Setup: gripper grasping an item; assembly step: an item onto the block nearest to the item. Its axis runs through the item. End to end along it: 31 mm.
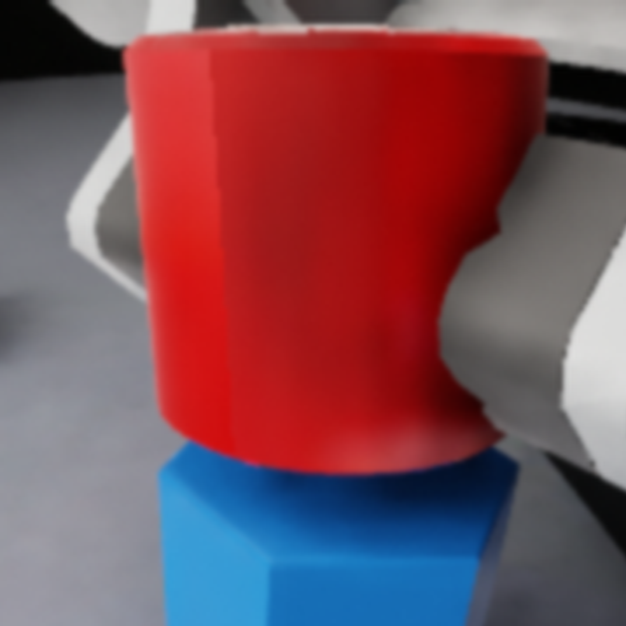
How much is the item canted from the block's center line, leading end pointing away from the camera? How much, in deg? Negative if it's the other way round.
-3

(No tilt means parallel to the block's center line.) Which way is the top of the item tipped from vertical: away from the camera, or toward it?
away

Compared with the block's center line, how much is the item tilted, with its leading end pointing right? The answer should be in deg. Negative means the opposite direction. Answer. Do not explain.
3

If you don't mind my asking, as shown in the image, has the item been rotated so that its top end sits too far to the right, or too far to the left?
Its top end sits 3° too far to the left.

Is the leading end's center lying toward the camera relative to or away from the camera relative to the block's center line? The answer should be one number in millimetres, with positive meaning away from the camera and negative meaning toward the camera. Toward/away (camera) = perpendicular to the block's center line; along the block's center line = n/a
0.6

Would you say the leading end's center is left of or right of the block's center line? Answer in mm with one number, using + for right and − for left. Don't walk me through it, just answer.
-1.0
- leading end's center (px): (339, 395)
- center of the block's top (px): (345, 460)
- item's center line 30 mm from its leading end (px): (335, 38)
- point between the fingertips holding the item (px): (309, 354)
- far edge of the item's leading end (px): (344, 334)
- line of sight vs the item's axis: 66°
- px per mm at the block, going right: 11.3
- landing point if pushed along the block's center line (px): (334, 455)
